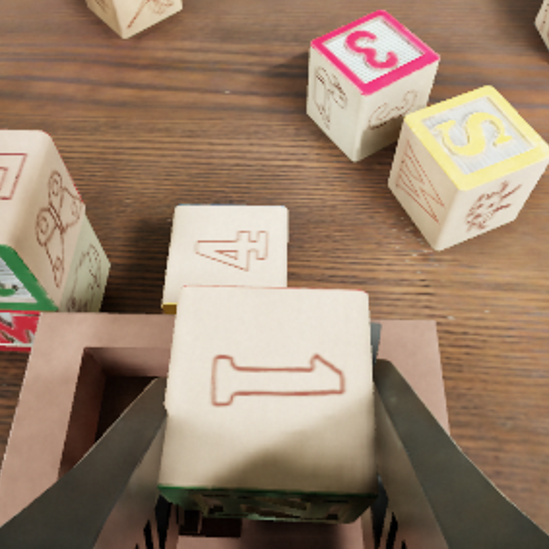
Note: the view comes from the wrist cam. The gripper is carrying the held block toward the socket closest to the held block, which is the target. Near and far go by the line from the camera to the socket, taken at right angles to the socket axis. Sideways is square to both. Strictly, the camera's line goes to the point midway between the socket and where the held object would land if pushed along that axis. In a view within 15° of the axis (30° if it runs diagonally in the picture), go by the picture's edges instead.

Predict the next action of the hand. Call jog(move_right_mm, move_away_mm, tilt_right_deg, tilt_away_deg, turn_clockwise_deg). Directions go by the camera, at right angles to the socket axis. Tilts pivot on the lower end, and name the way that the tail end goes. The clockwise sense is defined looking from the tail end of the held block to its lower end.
jog(-20.0, 10.3, 0, 0, -1)

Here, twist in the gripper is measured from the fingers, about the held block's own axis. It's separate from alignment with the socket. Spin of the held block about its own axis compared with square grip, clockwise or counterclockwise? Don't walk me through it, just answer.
clockwise
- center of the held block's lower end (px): (271, 432)
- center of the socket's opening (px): (155, 433)
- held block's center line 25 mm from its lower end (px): (269, 389)
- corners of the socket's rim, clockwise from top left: (84, 346), (250, 350), (241, 538), (46, 530)
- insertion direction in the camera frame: [0.04, 0.50, 0.86]
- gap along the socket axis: 4 mm
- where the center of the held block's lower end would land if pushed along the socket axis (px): (271, 438)
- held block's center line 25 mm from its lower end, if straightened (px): (268, 389)
